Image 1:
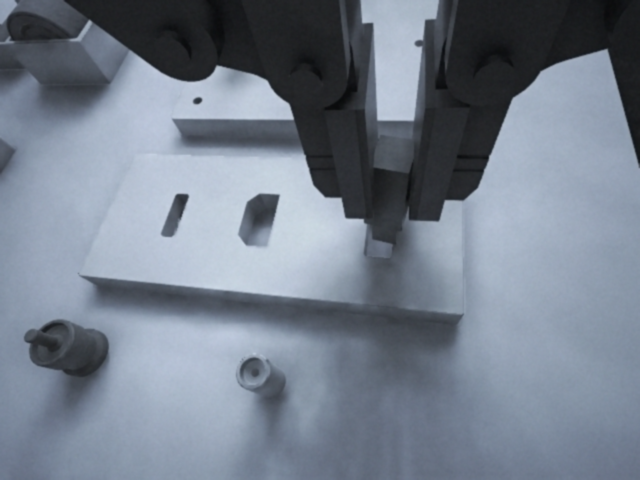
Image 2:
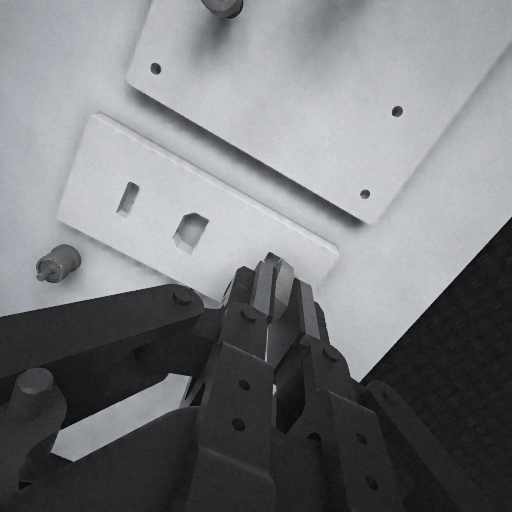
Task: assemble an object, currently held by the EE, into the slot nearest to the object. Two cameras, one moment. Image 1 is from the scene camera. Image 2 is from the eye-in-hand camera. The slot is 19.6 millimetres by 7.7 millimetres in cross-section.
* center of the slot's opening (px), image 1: (380, 226)
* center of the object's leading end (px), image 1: (392, 214)
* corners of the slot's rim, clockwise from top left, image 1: (370, 197), (396, 198), (391, 257), (363, 255)
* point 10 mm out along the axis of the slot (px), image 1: (380, 207)
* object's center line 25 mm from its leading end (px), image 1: (394, 154)
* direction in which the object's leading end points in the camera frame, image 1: [0.15, 0.47, 0.87]
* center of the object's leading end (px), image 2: (273, 277)
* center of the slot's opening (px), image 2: (265, 273)
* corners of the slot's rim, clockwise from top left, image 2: (269, 251), (284, 260), (262, 294), (247, 286)
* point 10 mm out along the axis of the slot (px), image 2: (264, 284)
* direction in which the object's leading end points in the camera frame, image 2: [0.07, -0.40, 0.92]
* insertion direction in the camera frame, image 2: [0.07, -0.40, 0.91]
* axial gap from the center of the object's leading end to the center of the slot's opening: 3.9 mm
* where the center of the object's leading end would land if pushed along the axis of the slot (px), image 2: (273, 273)
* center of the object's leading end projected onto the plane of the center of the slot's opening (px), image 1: (392, 221)
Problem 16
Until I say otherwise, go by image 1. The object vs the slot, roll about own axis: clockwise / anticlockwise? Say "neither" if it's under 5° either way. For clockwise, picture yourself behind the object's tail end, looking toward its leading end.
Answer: clockwise
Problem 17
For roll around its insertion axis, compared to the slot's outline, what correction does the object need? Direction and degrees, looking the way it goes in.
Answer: Counterclockwise 10°
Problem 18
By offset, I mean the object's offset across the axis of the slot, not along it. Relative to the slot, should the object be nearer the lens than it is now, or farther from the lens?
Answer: Nearer
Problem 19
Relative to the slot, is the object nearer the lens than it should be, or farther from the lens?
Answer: Farther
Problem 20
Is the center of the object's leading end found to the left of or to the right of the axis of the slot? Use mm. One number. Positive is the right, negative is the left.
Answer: +3.3
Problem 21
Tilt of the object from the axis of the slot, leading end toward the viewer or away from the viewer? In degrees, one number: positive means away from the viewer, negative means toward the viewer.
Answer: -1
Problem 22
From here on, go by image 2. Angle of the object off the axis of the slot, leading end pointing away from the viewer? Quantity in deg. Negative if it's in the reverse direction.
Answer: +1
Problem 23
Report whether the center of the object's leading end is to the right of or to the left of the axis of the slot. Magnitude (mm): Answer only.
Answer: right, 3.7 mm
